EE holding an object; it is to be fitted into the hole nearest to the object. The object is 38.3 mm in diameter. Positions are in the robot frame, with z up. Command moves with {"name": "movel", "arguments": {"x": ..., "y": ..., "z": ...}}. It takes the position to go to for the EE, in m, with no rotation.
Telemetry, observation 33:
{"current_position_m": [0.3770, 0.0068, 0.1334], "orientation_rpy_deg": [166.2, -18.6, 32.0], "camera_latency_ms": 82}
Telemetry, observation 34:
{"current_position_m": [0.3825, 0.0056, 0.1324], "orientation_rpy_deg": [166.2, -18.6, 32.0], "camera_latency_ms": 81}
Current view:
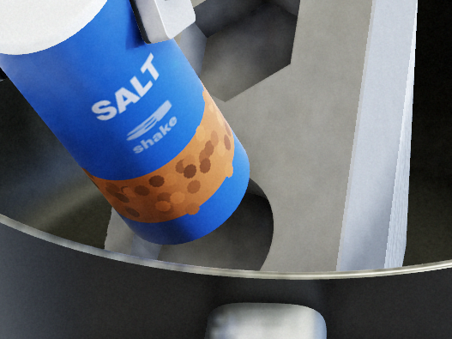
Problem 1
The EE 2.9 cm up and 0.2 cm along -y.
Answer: {"name": "movel", "arguments": {"x": 0.3825, "y": 0.0036, "z": 0.1614}}

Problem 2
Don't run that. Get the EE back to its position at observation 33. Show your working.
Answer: Now at [0.3825, 0.0056, 0.1324]
Move by [-0.0055, 0.0012, 0.0010]
x: 0.3825 - 0.0055 = 0.3770
y: 0.0056 + 0.0012 = 0.0068
z: 0.1324 + 0.0010 = 0.1334
Answer: {"name": "movel", "arguments": {"x": 0.3770, "y": 0.0068, "z": 0.1334}}
